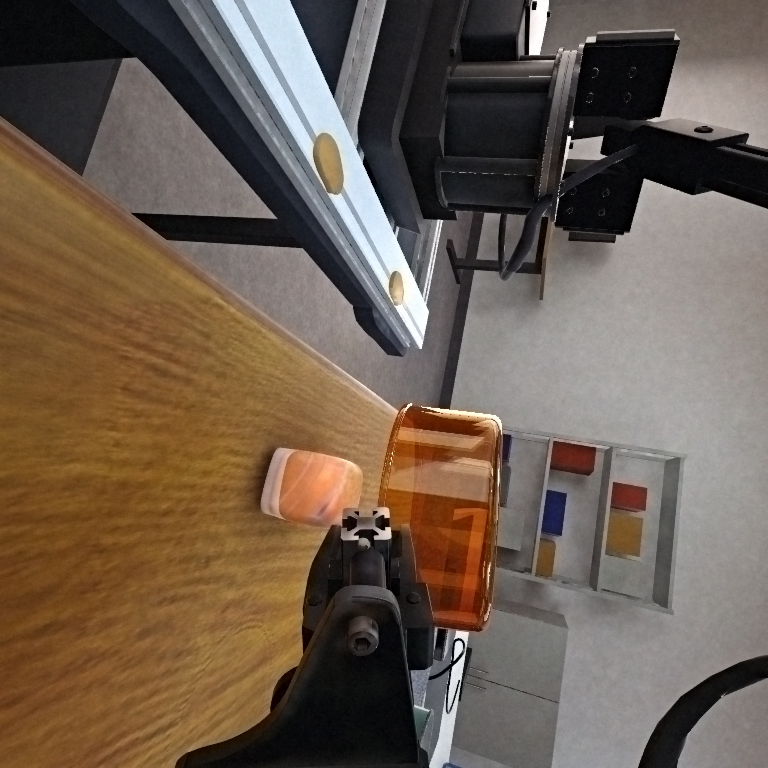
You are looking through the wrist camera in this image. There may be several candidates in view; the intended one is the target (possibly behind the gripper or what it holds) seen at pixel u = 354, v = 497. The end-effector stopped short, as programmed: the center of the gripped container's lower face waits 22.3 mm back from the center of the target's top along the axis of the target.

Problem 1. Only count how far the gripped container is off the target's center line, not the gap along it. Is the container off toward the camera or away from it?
toward
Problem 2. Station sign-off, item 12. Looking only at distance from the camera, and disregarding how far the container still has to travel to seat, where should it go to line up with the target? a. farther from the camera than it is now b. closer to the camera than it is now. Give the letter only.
a
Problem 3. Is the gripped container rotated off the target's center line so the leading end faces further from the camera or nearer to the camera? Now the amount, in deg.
Nearer, 4°
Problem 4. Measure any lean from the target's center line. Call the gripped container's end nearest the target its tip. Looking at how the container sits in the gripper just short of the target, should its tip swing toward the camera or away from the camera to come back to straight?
Its tip should swing 4° away from the camera.
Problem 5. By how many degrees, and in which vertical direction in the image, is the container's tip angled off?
5° down
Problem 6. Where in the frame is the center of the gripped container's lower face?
(398, 507)
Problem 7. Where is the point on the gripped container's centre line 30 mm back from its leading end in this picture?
(473, 516)
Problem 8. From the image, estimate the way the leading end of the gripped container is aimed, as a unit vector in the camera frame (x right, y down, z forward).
[-0.98, -0.07, 0.21]
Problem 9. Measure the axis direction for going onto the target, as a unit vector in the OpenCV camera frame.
[-0.94, -0.14, 0.30]
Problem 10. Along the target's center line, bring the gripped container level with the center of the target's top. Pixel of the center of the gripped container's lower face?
(347, 496)
